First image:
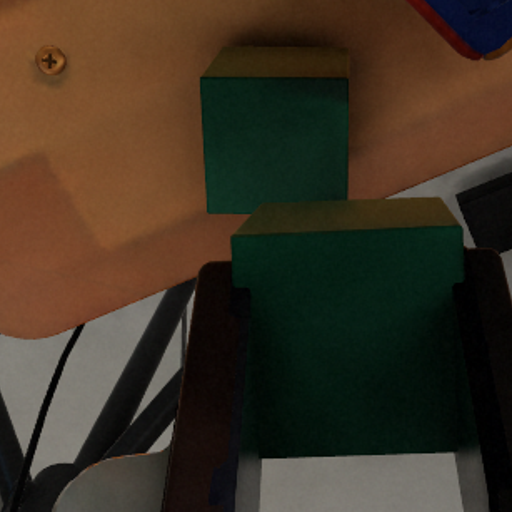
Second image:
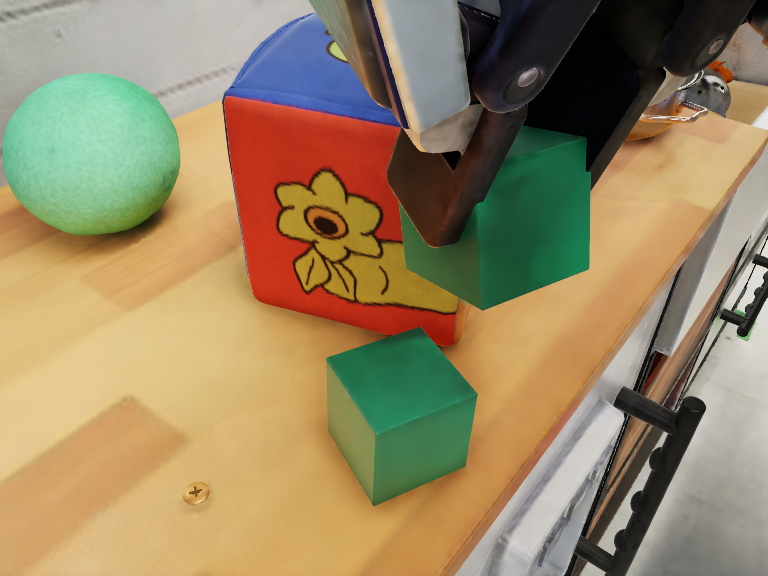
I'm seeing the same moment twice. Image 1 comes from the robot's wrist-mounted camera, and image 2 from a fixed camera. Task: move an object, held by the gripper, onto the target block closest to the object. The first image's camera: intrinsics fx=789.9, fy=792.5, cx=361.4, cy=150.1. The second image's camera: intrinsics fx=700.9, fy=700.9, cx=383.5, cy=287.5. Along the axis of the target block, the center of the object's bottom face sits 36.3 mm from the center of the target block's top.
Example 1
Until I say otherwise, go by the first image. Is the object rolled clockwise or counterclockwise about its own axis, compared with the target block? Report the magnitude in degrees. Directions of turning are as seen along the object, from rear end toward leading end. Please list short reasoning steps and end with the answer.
Across its leading end, its midline runs from (264, 291) to (444, 285)
Matched to the target block, that would run from (264, 287) to (444, 289)
So it's rolled about 3° counterclockwise
Final answer: Counterclockwise, 3 deg
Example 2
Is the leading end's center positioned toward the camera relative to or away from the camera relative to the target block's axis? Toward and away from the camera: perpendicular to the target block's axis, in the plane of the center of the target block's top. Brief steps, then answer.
The first image: leading end at (354, 288), target block at (275, 148)
The second image: leading end at (494, 269), target block at (400, 374)
Let g be the gap along the axis, d the offset away from the first image's camera, and s the offset to the right in the first image
s ≈ 17.0 mm
In the first image it looks 18.6 mm out along the axis: 0.34 g + 0.93 d - 0.15 s = 18.6
In the second image it looks 24.9 mm out along the axis: 0.71 g - 0.64 d + 0.3 s = 24.9
Solving: g = 36.4 mm, d = 9.4 mm
Final answer: Away
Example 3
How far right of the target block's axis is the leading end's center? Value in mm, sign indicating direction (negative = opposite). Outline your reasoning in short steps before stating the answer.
Leading end at (354, 288), target block at (275, 148)
Gap along the axis ≈ 36.3 mm
Pushed straight on, it lands at (353, 200)
Its miss has a component of 83.8 px right
Scale that way ≈ 4.92 px/mm
Offset = 83.8 / 4.92 = 17.0 mm
Final answer: 17.0
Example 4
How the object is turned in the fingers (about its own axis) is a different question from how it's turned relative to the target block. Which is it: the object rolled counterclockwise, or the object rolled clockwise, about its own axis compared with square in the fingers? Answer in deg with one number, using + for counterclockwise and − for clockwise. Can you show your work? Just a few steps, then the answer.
Across its leading end, its midline runs from (264, 291) to (444, 285)
Square in the fingers, that would run from (264, 291) to (444, 285)
So it's rolled about 0°
Final answer: 0
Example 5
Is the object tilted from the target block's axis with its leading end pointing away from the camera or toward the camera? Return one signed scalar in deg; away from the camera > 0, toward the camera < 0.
15
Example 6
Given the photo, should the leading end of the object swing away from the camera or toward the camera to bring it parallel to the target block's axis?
Toward
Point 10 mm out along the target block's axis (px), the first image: (270, 166)
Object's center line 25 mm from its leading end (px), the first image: (351, 334)
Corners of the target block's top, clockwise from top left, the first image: (197, 76), (349, 77), (348, 216), (206, 215)
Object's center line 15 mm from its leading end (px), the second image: (491, 205)
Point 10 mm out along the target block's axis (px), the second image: (402, 346)
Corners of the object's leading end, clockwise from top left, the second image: (404, 269), (504, 235), (590, 269), (482, 312)
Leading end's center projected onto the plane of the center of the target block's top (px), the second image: (475, 383)
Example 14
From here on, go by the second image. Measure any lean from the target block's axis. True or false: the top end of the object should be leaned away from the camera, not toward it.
False
